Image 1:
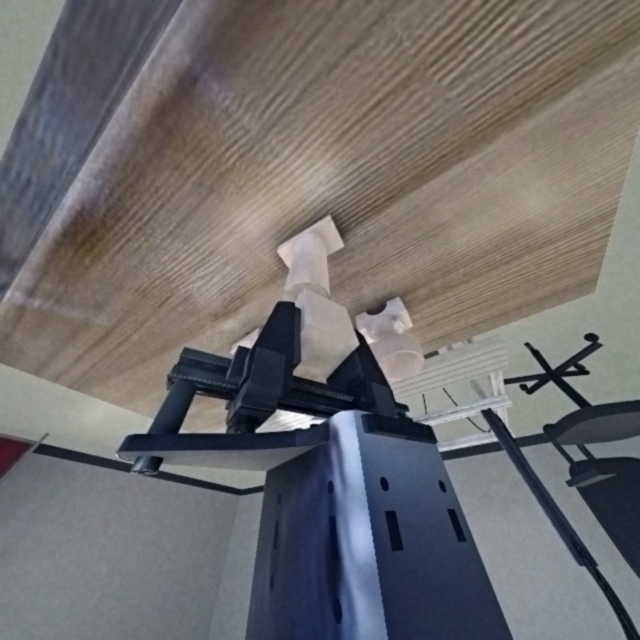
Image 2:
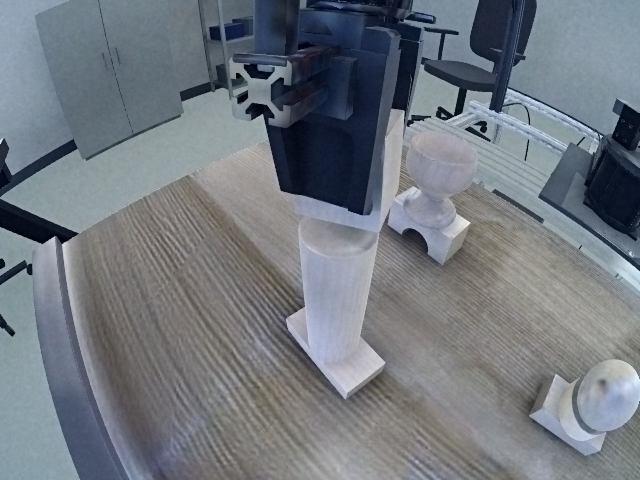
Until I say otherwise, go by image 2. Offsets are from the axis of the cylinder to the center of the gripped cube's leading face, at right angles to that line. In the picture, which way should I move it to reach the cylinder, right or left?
left
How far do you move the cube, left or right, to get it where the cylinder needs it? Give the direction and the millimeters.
3.6 mm left
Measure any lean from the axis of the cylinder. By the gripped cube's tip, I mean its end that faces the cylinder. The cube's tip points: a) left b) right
b
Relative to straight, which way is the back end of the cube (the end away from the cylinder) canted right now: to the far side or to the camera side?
Far side
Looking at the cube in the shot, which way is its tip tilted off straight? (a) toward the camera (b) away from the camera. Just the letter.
a
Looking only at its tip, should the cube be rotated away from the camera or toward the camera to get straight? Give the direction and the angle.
Away from the camera, 5°
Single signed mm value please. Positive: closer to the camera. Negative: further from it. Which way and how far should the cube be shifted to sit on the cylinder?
5.0
